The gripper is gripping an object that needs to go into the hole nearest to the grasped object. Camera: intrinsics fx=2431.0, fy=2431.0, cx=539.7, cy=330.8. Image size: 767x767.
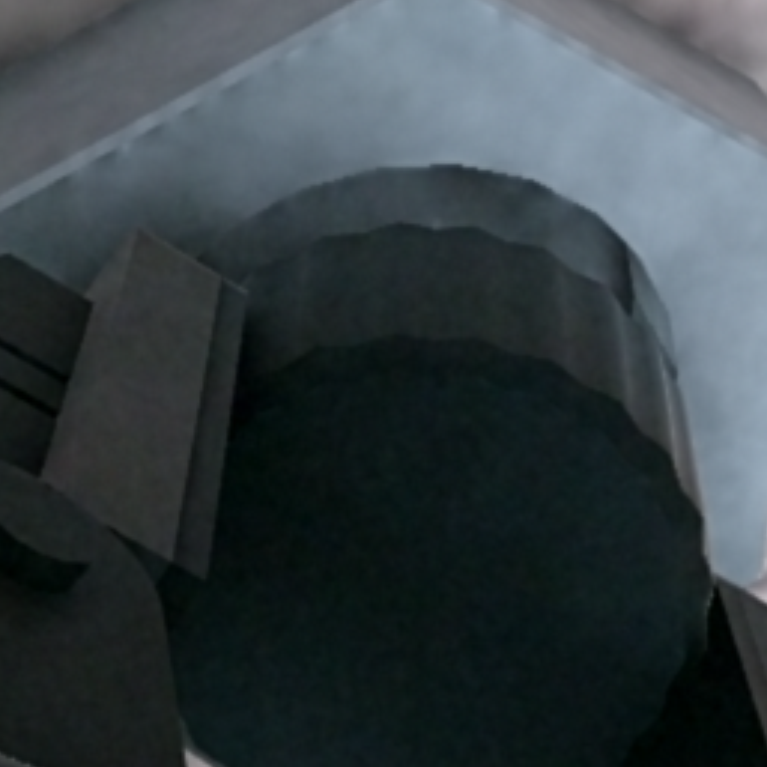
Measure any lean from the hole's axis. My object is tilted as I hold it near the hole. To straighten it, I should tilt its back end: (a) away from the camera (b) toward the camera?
a
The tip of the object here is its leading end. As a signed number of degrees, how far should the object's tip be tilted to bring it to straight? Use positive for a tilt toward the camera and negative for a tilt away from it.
+11.0°
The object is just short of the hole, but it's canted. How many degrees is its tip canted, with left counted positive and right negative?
-10.3°
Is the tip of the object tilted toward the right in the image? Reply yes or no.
yes
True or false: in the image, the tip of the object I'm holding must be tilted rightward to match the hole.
False
